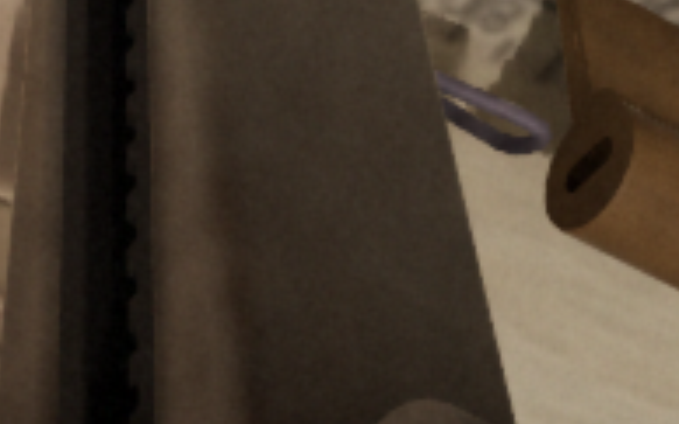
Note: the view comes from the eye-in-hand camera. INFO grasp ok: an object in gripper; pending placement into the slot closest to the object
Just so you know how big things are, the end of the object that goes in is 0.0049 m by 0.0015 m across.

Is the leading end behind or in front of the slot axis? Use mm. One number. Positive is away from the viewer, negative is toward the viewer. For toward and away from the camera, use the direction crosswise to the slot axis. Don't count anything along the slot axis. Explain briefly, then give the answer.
Leading end at x=544, y=146, slot at x=588, y=164
Gap along the axis ≈ 5.4 mm
Pushed straight in, it lands at x=597, y=173
Its miss has a component of 11.9 px toward the viewer
Scale that way ≈ 6.45 px/mm
Offset = 11.9 / 6.45 = 1.8 mm
Final answer: -1.8
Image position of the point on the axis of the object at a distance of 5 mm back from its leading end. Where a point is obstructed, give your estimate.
x=494, y=119
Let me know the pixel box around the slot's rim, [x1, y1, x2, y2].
[565, 136, 612, 192]
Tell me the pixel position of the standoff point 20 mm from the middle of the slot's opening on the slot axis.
x=388, y=61
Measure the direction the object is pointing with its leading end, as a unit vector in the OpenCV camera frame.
[0.85, 0.46, 0.24]
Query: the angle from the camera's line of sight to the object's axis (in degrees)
61
